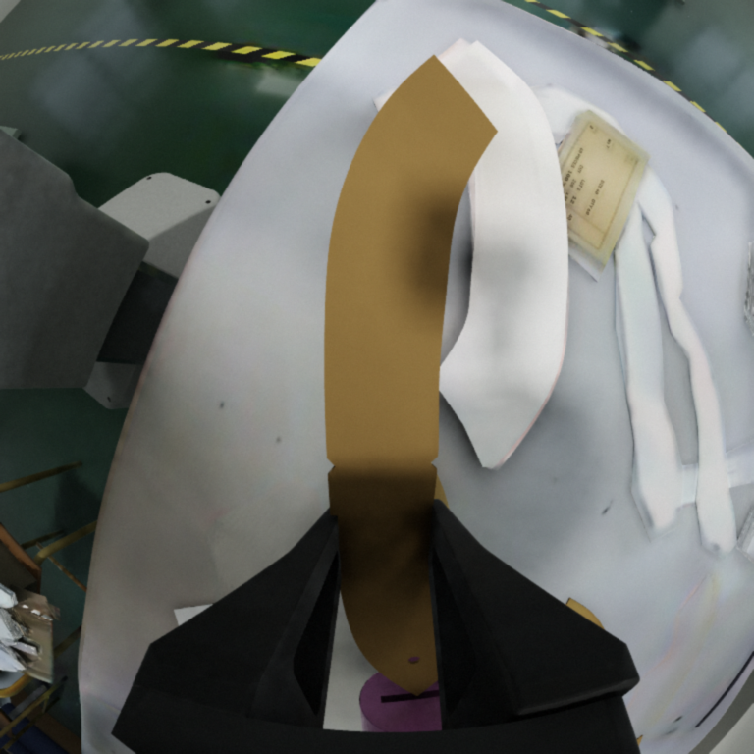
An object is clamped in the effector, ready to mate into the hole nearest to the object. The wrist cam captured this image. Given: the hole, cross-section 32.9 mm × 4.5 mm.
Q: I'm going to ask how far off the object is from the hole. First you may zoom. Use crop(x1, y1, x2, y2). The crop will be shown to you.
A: crop(330, 500, 550, 720)
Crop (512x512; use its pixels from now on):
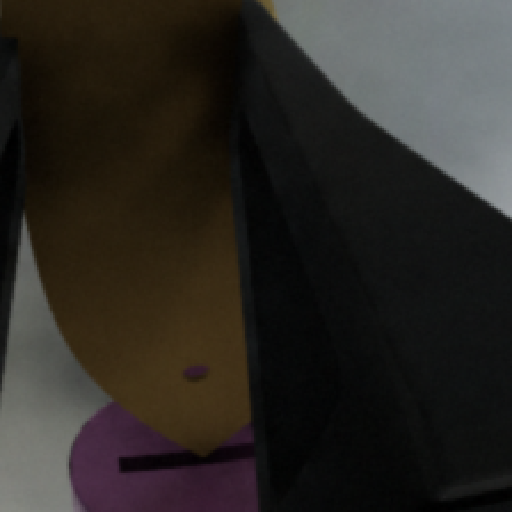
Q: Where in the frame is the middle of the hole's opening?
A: [205, 456]
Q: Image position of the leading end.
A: [202, 455]
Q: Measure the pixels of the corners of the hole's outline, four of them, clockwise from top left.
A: [117, 457], [286, 437], [291, 451], [120, 473]
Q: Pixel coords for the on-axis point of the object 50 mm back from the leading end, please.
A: [222, 297]
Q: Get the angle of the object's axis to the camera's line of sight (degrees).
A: 31 deg
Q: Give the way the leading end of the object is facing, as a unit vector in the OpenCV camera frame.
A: [0.00, 0.98, 0.18]
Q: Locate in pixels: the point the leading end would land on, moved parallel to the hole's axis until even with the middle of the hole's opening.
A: [202, 466]
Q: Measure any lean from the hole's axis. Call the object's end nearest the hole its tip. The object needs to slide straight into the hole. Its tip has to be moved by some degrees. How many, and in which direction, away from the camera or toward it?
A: 11 degrees, toward the camera.
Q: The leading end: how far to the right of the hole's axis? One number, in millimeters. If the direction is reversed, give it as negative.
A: -0.5
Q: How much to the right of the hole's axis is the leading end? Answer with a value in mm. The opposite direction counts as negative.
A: -0.5
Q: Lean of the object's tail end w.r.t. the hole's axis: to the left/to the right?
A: Right
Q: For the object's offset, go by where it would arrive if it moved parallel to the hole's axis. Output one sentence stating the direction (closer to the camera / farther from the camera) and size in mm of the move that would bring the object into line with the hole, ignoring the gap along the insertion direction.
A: Move it 2.8 mm farther from the camera.
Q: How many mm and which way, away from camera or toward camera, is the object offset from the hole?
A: 2.8 mm toward the camera.
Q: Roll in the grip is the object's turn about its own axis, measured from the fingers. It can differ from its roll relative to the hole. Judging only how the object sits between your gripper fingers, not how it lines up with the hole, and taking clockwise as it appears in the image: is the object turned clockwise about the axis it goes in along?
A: No
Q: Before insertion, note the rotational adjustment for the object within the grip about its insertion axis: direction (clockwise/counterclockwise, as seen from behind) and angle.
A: Clockwise, 7°
